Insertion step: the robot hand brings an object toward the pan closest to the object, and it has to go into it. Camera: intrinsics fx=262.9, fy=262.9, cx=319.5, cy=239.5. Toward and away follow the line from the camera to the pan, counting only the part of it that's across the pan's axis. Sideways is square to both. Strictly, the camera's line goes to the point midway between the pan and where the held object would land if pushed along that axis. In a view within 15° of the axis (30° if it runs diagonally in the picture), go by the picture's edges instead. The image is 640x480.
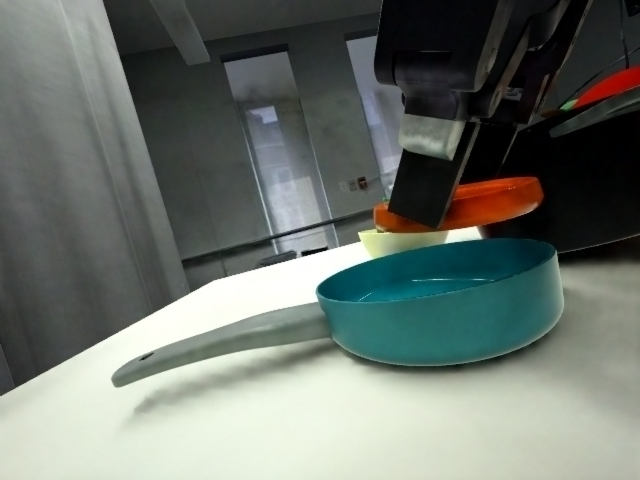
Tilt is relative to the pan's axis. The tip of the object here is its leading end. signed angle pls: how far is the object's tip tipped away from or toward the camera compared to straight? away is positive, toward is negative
+6.6°
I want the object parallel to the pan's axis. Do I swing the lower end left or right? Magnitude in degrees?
4.3 degrees right
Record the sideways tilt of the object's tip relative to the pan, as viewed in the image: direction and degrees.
Left, 4.3°
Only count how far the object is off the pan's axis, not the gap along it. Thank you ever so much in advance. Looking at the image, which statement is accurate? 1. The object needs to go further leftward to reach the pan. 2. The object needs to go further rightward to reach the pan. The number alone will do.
1
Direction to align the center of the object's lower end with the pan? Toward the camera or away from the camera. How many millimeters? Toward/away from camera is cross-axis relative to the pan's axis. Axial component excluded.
Hard to tell from this view: probably between 7 mm toward and 5 mm away. I'd look again from closer, or from another side.
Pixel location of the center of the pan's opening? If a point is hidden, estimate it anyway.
(417, 264)
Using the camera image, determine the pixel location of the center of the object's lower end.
(449, 215)
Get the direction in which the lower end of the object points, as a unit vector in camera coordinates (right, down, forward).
[0.22, 0.96, 0.17]
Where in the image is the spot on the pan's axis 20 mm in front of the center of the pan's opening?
(409, 228)
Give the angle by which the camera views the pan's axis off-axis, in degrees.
78.3
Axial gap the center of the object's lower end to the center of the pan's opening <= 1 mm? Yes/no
no
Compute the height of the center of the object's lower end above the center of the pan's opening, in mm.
22
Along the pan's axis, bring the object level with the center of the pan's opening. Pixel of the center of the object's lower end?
(459, 257)
